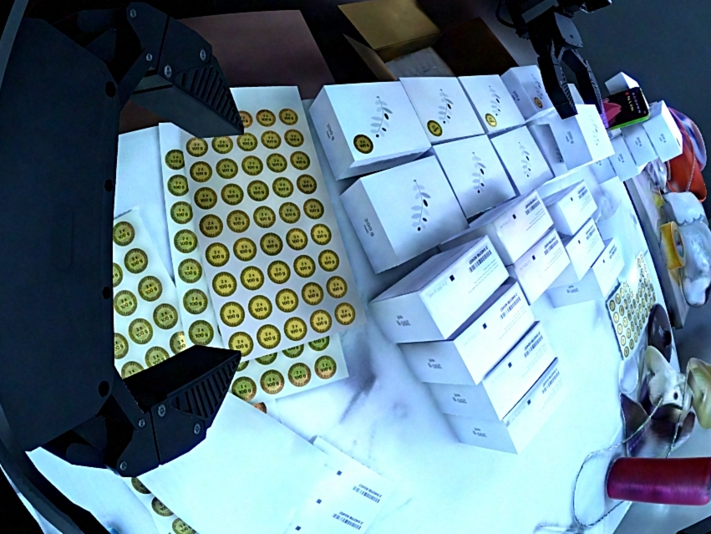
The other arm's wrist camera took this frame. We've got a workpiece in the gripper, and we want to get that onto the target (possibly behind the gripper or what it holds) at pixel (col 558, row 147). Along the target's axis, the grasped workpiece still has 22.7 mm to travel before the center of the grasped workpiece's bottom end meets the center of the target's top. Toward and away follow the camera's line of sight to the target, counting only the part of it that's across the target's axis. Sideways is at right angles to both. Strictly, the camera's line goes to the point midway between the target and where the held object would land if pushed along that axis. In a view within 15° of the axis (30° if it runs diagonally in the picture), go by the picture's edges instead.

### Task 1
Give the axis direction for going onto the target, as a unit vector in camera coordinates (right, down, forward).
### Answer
[-0.45, 0.32, 0.84]
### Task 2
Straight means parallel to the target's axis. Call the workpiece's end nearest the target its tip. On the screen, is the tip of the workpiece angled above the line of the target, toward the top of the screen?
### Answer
Yes
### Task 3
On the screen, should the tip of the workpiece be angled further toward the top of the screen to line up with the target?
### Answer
No
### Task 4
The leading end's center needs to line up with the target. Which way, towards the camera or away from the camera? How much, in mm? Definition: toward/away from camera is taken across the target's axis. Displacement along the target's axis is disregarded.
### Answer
Hard to tell from this view: somewhere between 18 mm towards and 2 mm towards. A closer look or another angle would help.
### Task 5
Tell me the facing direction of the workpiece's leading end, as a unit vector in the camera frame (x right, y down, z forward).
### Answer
[-0.46, 0.25, 0.85]
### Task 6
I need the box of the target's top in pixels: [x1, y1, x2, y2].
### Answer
[531, 122, 581, 177]
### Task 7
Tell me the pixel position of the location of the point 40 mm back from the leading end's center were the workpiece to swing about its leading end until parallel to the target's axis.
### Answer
(590, 130)
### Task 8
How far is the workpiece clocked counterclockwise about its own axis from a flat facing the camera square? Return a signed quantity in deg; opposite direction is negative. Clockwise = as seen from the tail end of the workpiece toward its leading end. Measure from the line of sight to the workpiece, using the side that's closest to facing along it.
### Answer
-6.0
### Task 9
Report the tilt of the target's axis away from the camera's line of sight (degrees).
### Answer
63.9 deg
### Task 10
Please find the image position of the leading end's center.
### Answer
(571, 141)
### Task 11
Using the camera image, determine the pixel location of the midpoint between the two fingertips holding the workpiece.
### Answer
(588, 130)
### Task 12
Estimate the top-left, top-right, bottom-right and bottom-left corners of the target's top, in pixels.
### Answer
(531, 124), (560, 122), (581, 168), (555, 177)
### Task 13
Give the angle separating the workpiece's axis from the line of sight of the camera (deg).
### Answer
65.1 deg
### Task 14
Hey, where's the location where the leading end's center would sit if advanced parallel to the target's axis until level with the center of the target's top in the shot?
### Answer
(560, 147)
